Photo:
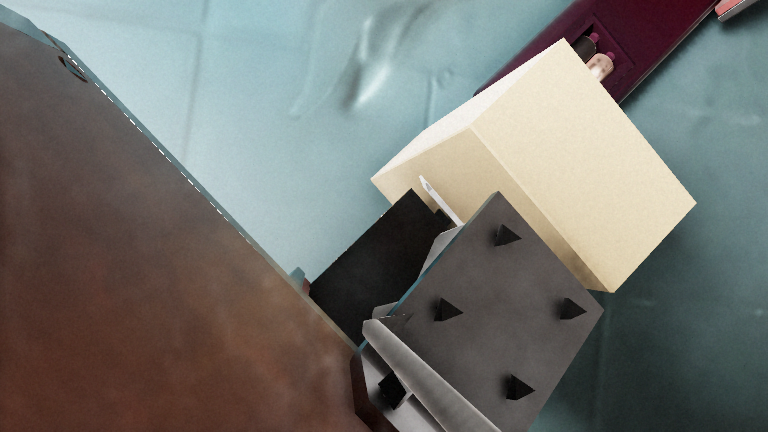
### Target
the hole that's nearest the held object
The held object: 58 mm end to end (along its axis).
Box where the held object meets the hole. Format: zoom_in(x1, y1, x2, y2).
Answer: zoom_in(270, 110, 510, 350)
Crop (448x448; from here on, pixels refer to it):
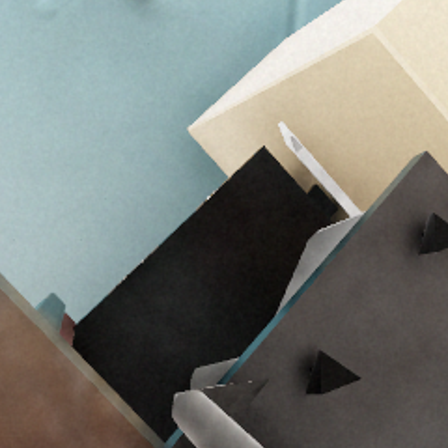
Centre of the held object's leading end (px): (325, 196)
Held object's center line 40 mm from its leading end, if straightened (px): (159, 356)
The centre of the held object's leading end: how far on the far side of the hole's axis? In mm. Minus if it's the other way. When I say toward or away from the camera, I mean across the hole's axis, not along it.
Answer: 2
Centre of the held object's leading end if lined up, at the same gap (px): (341, 208)
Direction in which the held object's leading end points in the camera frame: [0.70, -0.67, 0.25]
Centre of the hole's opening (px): (346, 203)
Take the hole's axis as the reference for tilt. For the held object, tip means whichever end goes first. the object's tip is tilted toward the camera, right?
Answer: no
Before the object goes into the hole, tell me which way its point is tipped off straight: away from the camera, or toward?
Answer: Away
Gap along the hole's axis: 1 mm
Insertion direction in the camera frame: [0.72, -0.67, 0.19]
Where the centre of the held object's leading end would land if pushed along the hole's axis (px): (331, 191)
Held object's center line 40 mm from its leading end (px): (163, 359)
